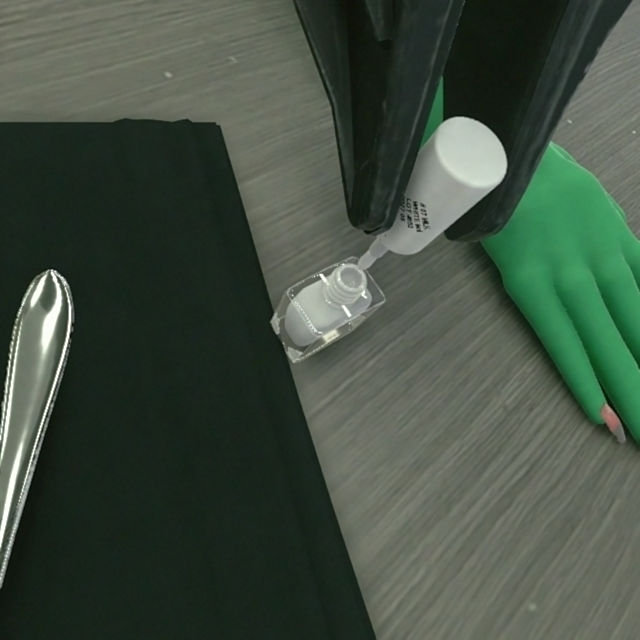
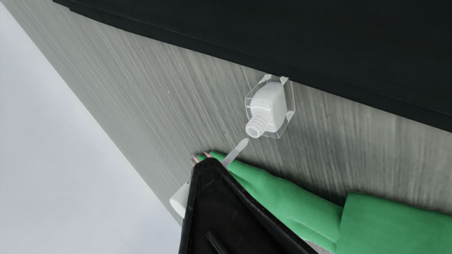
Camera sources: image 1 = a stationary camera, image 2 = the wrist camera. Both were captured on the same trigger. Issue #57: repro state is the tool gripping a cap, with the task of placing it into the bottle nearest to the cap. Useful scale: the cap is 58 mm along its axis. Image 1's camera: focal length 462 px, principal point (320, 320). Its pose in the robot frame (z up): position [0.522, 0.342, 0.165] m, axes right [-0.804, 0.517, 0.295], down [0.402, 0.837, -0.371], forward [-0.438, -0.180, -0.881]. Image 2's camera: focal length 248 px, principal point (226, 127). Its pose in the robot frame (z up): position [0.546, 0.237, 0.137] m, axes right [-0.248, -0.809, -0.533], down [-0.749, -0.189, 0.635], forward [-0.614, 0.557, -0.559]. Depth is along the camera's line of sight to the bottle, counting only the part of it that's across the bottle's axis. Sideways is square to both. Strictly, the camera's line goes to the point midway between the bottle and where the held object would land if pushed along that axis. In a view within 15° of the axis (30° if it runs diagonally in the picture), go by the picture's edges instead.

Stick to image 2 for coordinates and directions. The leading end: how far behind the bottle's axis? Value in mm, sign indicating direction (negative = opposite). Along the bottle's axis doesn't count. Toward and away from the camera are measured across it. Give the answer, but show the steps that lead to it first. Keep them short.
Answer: Image 2: leading end at (247, 139), bottle at (252, 132)
Image 1: leading end at (360, 267), bottle at (351, 277)
Let g be the gap along the axis, d the offset away from image 2's camera, and s the offset to the right in image 2
s ≈ 0.1 mm
In image 2 it looks 5.3 mm out along the axis: 0.8 g + 0.6 d = 5.3
In image 1 it looks 0.1 mm across the axis (right is positive): 0.85 d - 0.53 s = 0.1
Solving: g = 6.5 mm, d = 0.2 mm
Answer: 0.2

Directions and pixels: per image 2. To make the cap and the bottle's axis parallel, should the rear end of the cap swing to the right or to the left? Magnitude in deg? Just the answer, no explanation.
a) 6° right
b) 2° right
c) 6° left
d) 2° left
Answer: a
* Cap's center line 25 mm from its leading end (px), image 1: (396, 229)
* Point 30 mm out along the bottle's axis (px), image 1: (393, 224)
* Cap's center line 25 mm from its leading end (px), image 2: (221, 166)
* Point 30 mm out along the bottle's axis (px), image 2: (226, 167)
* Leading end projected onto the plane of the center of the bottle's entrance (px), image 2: (252, 132)
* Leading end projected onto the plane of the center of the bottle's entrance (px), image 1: (352, 277)

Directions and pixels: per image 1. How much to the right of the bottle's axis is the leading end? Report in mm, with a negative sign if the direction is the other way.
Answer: 0.1
